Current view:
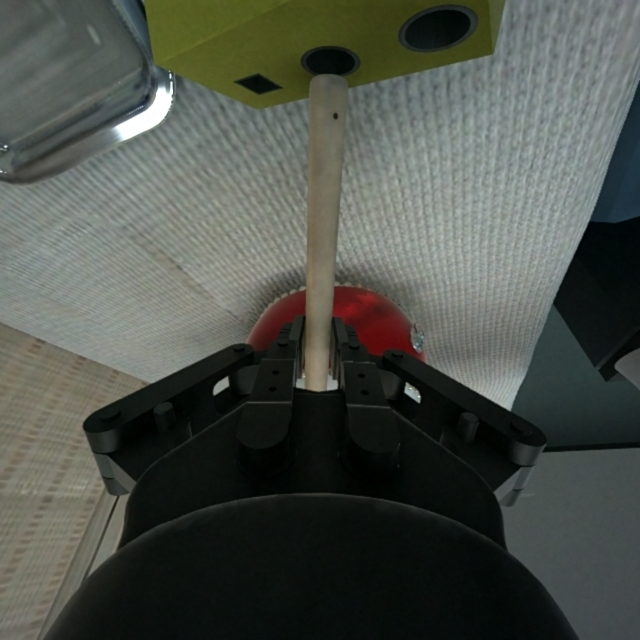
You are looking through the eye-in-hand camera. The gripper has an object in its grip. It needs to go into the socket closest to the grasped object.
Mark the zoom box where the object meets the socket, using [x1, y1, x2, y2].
[250, 0, 490, 240]
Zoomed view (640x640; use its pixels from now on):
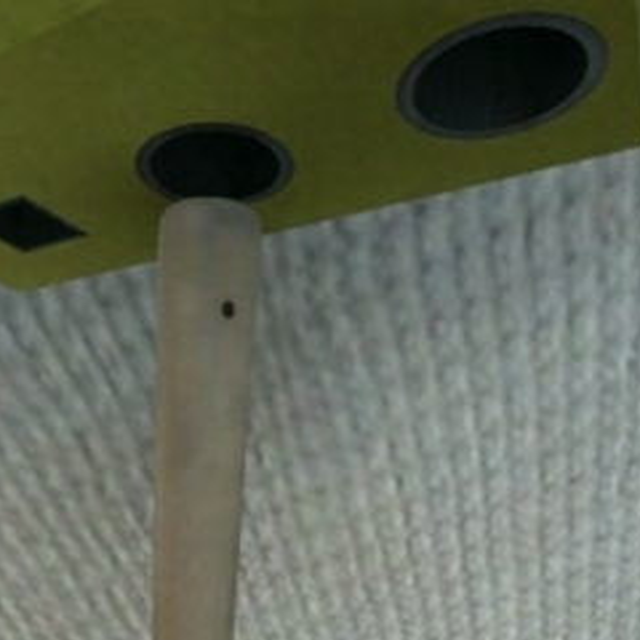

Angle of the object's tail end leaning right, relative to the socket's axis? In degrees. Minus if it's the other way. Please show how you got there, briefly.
Leading end at (211,209)
50 mm back along its center line: (195,570)
If it were straight, that would be at (198,572)
The difference has a component of 2.6 px left
At about 5.57 px/mm, that's 2.6 / 5.57 = 0.5 mm
Its tail end leans asin(0.5 / 50) = 1° that way, so its leading end points right
=> -1

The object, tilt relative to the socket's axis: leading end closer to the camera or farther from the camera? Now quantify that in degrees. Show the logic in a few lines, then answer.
If it were straight, the object would be seen about 70° from end-on
It's seen about 76° from end-on
Its tail end leans 76 - 70 = 6° farther from the camera, so its leading end points closer to the camera
=> 6° closer

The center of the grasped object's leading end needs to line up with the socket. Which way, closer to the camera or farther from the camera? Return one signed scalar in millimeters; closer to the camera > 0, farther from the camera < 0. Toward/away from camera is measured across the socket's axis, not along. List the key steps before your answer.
Leading end at (211,209), socket at (214,169)
Gap along the axis ≈ 2.9 mm
Pushed straight in, it lands at (212,184)
Its miss has a component of 15.2 px farther from the camera
Scale that way ≈ 3.6 px/mm
Offset = 15.2 / 3.6 = 4.2 mm
=> +4.2

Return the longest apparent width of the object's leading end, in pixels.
100

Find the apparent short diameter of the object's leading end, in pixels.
33

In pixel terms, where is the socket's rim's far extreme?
(213,201)

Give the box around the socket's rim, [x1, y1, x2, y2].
[148, 131, 280, 201]

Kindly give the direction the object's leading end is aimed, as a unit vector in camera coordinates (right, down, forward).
[0.04, -0.88, -0.48]

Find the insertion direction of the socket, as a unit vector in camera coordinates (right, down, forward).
[0.03, -0.92, -0.38]

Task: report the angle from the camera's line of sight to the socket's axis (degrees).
68

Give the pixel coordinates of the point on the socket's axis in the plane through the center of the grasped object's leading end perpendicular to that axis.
(213,195)
